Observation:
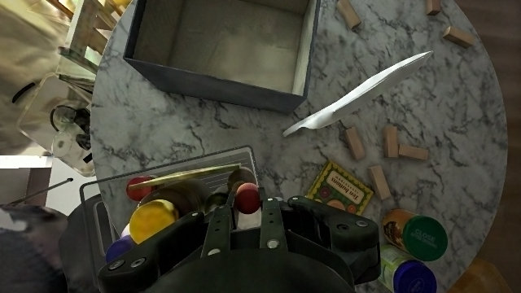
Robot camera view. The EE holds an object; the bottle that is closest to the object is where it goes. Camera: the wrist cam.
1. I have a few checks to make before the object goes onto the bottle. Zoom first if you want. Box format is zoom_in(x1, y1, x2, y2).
zoom_in(210, 150, 310, 250)
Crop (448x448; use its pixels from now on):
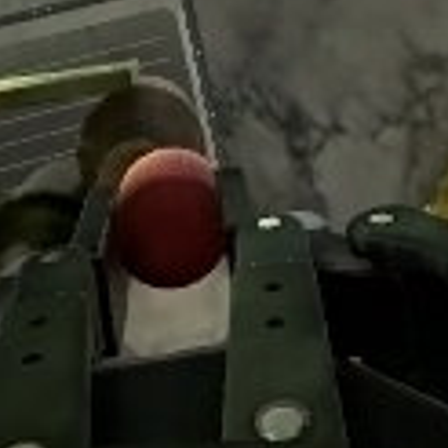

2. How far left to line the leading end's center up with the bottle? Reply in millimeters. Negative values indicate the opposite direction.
9.3

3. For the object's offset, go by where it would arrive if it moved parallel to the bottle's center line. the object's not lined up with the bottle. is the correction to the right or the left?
to the left

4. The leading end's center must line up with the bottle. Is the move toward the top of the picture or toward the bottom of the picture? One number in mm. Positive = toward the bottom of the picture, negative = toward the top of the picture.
2.5

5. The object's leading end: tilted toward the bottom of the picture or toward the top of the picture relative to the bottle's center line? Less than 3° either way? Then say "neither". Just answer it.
up

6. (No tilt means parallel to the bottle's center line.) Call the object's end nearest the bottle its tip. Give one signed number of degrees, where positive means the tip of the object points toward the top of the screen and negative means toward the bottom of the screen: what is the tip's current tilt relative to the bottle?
9
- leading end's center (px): [171, 200]
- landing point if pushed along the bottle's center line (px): [170, 179]
